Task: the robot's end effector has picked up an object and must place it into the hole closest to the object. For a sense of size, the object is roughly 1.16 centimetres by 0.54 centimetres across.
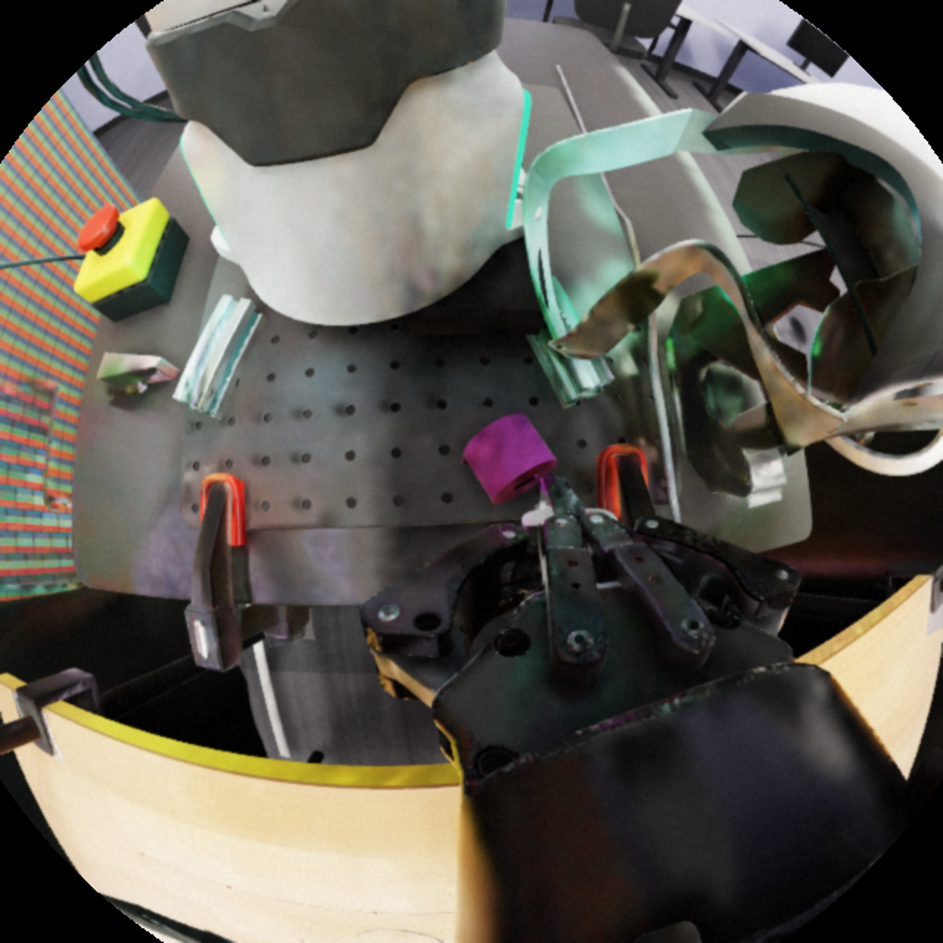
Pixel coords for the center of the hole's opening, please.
(525, 482)
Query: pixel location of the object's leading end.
(538, 502)
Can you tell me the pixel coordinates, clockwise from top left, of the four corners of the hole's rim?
(514, 487), (537, 473), (536, 478), (513, 491)
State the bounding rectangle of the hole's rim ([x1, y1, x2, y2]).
[513, 473, 537, 491]
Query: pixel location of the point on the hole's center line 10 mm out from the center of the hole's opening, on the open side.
(537, 500)
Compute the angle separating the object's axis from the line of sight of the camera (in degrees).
80
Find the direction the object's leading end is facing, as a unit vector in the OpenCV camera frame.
[-0.49, -0.81, 0.32]
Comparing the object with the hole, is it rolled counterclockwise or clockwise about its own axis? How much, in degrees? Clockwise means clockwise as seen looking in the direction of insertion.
Hard to tell from this view: probably between 27° clockwise and 1° counterclockwise. I'd look again from closer, or from another side.
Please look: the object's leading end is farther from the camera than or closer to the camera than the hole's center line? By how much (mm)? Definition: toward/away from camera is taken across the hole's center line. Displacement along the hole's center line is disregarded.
Hard to tell from this view: probably between 2.0 mm closer and 11.0 mm farther. I'd look again from closer, or from another side.
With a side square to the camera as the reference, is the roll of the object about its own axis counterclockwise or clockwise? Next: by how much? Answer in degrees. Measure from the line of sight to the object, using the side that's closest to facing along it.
Unclear from this view: somewhere between 20° clockwise and 8° counterclockwise. A closer look or another angle would help.
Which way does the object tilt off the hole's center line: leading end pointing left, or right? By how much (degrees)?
0°
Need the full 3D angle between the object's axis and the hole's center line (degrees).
1
